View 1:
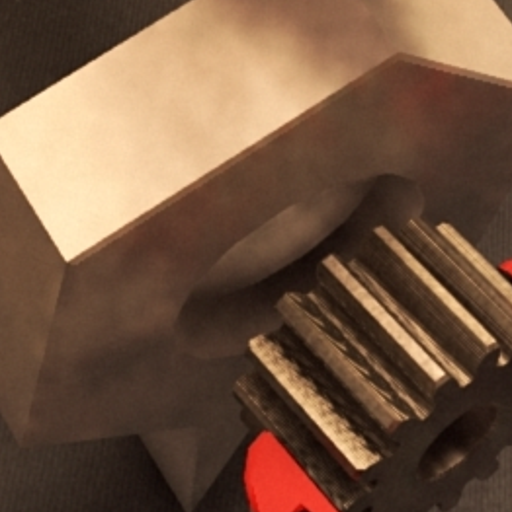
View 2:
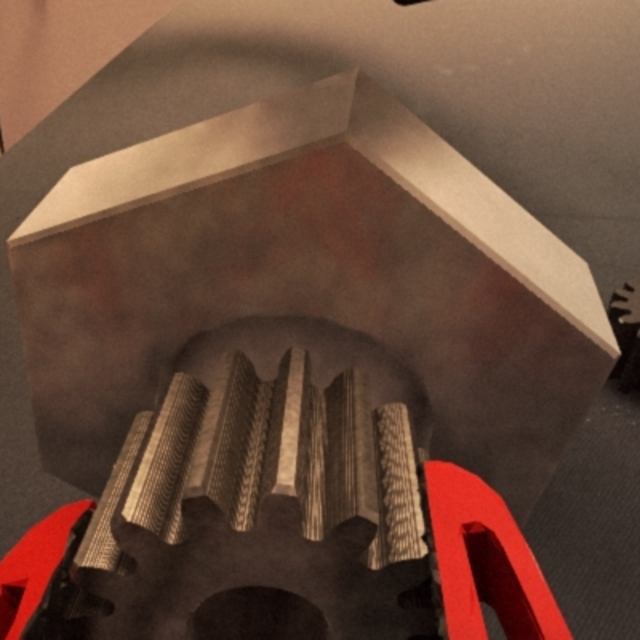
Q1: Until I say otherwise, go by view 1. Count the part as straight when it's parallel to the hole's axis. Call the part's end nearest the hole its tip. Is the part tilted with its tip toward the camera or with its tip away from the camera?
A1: It's tilted 7° with its tip away from the camera.
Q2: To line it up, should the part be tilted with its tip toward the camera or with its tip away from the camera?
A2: Tilt it 7° with its tip toward the camera.
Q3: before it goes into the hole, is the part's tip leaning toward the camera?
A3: no
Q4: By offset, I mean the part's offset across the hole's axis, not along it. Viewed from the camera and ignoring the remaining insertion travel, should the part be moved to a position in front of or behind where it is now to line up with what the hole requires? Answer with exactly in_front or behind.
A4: behind
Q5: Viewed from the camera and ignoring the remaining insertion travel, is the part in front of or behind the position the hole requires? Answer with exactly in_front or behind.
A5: in_front
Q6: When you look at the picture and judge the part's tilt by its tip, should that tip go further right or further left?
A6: The tip should go further right.
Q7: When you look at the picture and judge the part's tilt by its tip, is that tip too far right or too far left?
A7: The tip is too far left.
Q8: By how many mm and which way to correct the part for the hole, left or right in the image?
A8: 1.2 mm left
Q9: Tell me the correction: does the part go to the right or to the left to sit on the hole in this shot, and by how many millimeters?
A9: To the left, 1.2 millimeters
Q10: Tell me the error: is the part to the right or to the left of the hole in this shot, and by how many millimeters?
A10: To the right, 1.2 millimeters
